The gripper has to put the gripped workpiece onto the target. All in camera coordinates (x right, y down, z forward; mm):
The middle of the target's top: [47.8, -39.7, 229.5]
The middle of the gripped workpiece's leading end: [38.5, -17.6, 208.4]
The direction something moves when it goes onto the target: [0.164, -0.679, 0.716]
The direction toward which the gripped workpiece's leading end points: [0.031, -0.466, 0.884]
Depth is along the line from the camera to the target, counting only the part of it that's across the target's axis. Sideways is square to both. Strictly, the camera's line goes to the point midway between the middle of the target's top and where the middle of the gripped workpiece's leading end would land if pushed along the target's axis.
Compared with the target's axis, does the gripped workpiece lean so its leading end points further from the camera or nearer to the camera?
further
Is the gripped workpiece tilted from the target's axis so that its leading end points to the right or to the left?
left
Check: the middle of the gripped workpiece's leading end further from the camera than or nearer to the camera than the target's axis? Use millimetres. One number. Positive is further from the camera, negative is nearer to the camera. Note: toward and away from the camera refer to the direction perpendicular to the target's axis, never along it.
1.1
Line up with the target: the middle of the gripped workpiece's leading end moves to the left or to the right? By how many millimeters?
right, 4.3 mm
